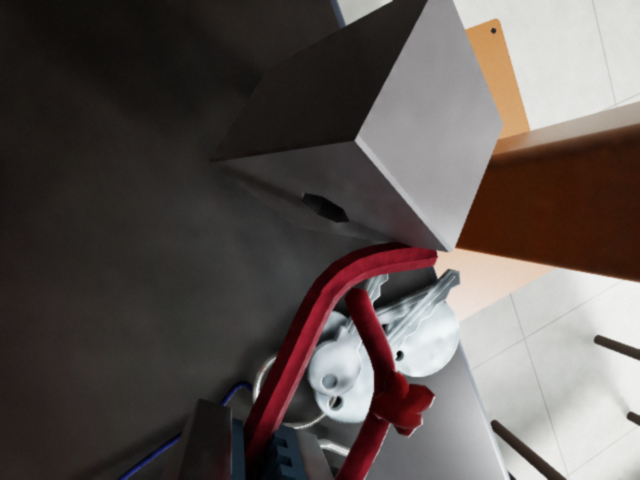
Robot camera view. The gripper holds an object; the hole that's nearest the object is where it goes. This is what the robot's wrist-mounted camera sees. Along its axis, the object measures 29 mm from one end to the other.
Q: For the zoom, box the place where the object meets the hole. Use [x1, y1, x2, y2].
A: [220, 170, 530, 480]
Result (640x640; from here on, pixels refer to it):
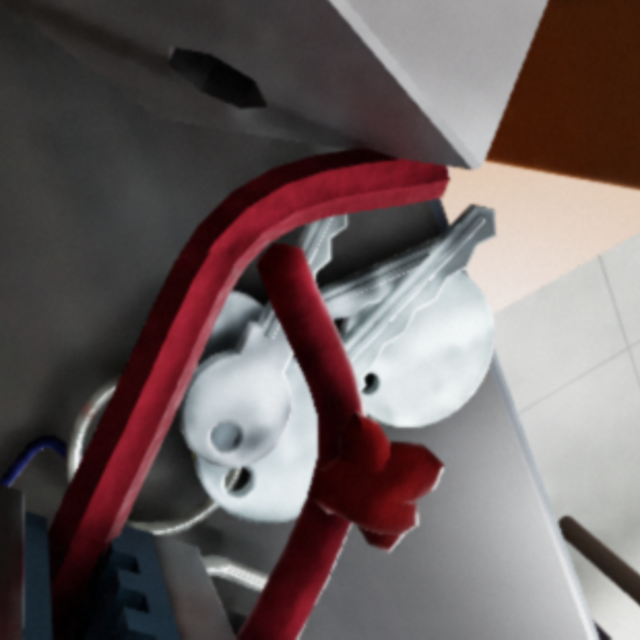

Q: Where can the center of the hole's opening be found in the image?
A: (216,80)

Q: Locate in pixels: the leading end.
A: (225,226)

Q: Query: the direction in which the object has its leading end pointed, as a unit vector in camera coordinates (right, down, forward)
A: [0.43, -0.89, 0.14]

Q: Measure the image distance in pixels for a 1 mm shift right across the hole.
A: 11.0

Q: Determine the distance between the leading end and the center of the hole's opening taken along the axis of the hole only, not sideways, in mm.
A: 12

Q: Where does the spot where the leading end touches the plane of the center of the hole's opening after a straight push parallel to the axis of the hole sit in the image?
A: (282,110)

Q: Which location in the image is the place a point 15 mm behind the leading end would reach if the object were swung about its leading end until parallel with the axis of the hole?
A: (144,393)

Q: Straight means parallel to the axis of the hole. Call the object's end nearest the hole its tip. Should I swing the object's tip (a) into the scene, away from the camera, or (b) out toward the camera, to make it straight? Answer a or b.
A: a

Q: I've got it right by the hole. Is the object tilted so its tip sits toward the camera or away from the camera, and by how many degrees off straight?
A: Tip toward the camera, 5°

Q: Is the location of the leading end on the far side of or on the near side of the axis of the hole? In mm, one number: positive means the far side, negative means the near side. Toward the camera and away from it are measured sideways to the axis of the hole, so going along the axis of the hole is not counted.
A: -1

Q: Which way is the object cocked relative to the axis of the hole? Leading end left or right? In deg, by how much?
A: 1° left

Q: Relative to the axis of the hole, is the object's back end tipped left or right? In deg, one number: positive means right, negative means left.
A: 1

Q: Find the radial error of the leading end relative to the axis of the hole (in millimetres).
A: 7
